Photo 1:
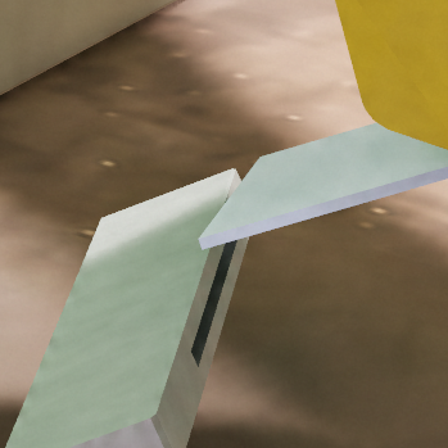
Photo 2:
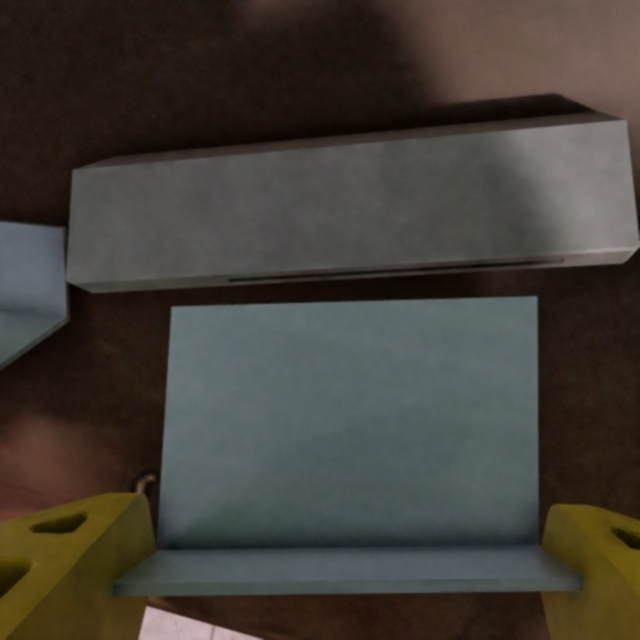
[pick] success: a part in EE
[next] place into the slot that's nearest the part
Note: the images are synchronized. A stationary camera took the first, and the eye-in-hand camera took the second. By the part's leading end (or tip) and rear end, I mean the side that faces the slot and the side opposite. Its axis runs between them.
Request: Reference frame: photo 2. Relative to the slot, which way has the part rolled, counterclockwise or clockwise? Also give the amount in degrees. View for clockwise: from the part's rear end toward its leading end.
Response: 8 degrees clockwise
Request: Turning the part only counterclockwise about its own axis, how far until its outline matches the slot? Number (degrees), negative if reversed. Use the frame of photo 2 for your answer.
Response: 8
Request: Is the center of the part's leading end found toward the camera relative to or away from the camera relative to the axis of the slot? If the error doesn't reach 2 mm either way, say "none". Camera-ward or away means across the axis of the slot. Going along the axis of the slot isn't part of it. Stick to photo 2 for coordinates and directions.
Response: Toward
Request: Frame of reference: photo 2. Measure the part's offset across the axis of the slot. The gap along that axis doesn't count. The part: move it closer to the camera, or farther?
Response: Farther
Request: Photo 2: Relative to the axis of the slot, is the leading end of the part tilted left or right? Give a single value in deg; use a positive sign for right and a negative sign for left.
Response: 0
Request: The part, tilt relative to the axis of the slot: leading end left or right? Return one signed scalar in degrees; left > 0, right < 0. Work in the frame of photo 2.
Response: 0
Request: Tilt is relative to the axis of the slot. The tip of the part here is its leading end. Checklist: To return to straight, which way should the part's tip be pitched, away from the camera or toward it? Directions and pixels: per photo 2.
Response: The tip should be pitched 4° away from the camera.
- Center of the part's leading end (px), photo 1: (232, 200)
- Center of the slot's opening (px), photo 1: (218, 283)
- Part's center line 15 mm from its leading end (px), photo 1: (337, 169)
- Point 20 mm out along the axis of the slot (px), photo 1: (352, 233)
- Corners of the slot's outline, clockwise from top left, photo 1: (236, 207), (242, 222), (198, 367), (190, 351)
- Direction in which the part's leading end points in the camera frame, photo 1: [-0.94, 0.28, 0.19]
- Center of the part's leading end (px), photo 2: (352, 302)
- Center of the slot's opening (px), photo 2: (388, 271)
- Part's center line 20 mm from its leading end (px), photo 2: (356, 434)
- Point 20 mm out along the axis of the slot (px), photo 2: (391, 388)
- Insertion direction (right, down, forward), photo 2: [-0.01, -0.98, 0.19]
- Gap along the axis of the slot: 8 mm
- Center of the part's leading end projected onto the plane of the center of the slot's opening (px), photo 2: (351, 254)
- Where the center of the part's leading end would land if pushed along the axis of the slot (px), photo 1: (180, 220)
